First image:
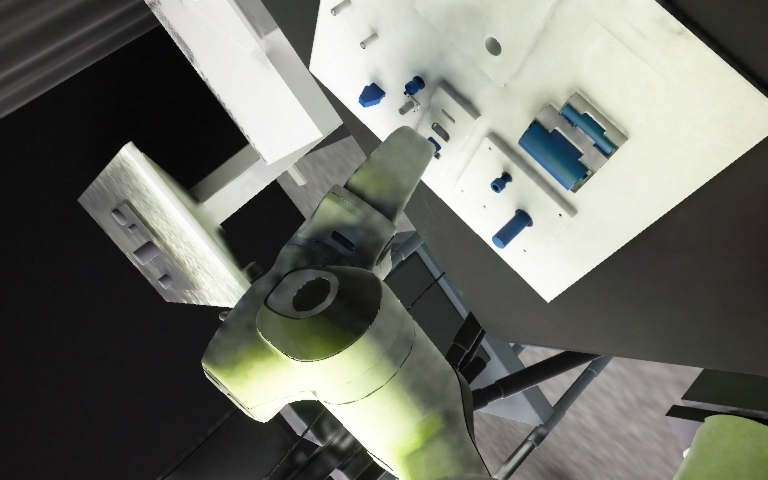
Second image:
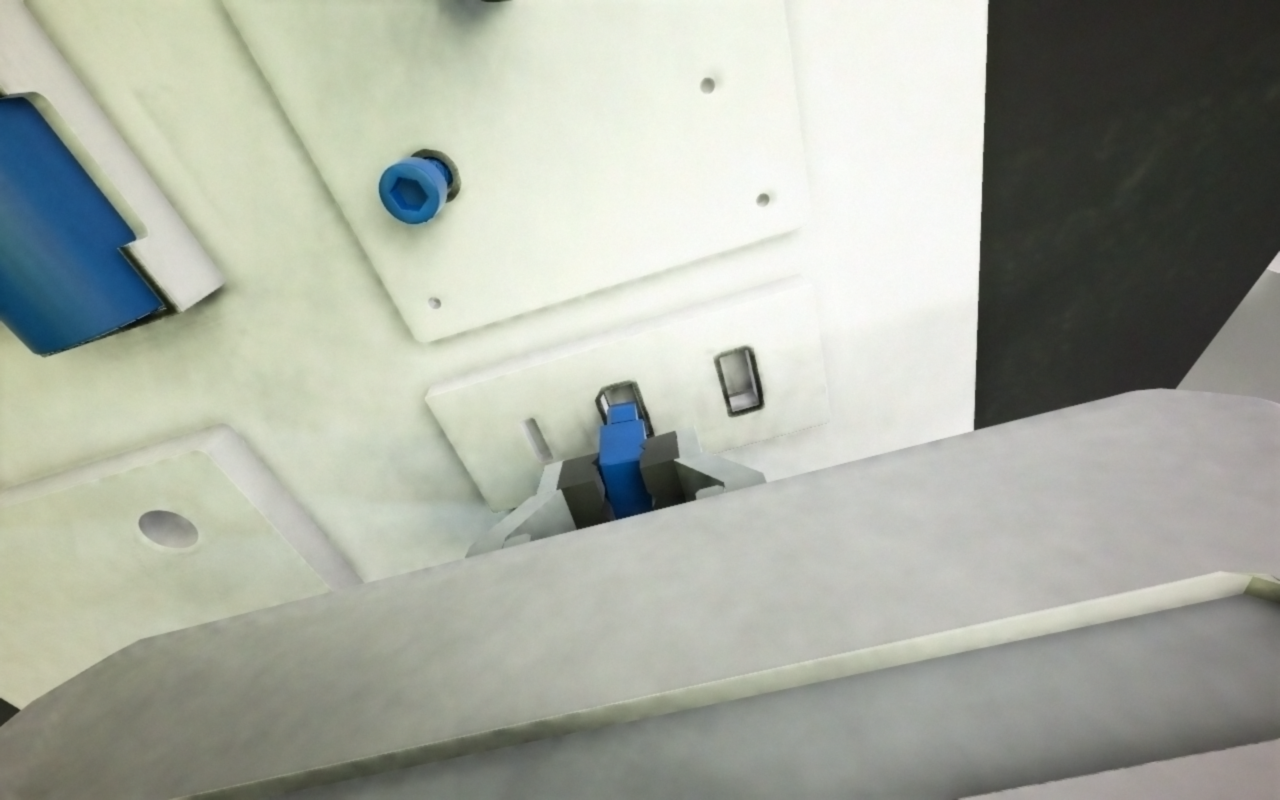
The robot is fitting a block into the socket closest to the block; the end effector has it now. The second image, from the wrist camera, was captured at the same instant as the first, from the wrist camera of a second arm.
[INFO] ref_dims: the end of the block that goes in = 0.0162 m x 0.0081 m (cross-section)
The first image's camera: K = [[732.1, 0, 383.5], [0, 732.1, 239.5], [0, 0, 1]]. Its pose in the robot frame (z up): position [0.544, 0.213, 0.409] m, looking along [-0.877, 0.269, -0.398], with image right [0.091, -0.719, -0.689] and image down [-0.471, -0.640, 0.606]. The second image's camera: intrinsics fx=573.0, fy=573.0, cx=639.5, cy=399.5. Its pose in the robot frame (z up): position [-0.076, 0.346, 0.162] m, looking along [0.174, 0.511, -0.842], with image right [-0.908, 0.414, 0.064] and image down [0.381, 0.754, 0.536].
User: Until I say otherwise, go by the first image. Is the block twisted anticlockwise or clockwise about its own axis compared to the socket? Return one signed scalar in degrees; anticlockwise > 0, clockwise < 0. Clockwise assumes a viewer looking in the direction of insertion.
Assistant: -7
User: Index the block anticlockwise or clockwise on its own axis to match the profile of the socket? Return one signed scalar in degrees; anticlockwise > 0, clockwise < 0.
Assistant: 7
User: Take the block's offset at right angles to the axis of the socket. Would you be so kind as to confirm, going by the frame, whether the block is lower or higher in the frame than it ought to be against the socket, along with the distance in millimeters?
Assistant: Lower, 5 mm
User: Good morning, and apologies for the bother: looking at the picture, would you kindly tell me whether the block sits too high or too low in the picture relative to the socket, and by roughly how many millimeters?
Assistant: Too low, by 5 mm
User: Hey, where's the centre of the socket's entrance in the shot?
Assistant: (440, 132)
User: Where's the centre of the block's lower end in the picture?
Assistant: (435, 143)
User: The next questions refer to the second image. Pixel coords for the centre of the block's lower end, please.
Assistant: (625, 427)
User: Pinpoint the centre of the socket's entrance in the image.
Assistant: (624, 414)
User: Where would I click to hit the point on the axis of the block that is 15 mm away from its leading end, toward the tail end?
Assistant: (627, 459)
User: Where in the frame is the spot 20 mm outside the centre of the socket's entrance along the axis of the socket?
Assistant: (627, 454)
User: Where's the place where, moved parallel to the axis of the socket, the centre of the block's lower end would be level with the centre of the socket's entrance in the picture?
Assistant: (623, 401)
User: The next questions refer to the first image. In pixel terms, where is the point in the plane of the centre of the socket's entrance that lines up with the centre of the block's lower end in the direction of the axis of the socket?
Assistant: (444, 135)
